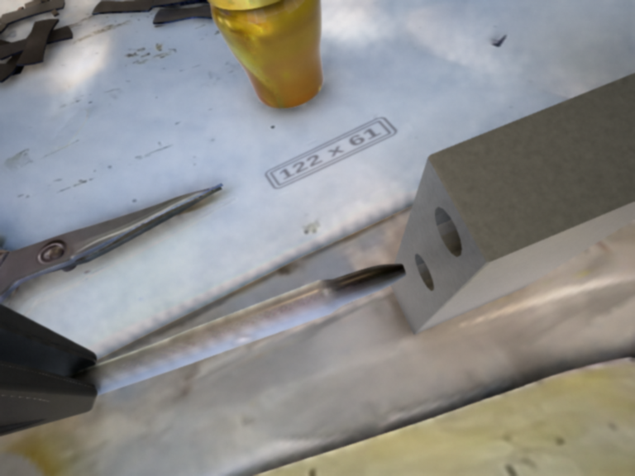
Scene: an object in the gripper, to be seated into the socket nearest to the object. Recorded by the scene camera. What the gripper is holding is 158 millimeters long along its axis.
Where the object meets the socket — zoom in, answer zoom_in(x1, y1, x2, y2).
zoom_in(260, 160, 470, 370)
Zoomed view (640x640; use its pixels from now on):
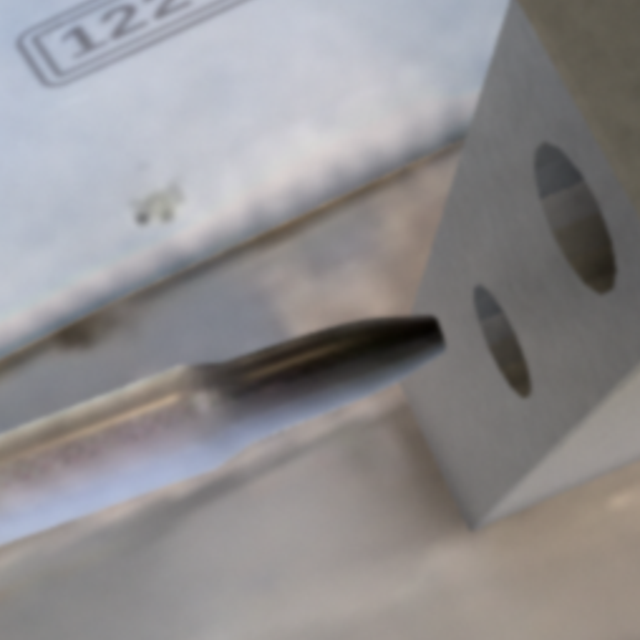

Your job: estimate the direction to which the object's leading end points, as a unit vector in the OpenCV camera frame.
[0.94, -0.33, -0.02]

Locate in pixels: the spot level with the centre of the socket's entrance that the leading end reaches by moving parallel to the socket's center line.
[482, 315]

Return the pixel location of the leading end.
[442, 332]

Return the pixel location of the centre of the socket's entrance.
[501, 341]

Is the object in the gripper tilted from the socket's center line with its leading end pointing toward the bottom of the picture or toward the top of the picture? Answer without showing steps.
Down

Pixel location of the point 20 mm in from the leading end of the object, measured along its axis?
[239, 403]

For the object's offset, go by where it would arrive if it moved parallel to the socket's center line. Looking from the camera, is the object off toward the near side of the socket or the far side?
Far side

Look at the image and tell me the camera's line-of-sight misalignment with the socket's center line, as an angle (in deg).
76.1

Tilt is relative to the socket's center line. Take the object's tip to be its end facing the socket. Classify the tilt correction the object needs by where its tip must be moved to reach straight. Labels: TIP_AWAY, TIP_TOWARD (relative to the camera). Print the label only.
TIP_AWAY

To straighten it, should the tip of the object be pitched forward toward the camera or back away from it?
The tip should be pitched back away from the camera.

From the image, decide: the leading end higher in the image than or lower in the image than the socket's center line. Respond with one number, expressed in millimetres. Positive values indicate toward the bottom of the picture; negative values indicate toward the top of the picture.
-2.8

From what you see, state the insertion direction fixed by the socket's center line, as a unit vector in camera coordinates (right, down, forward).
[0.92, -0.38, 0.06]
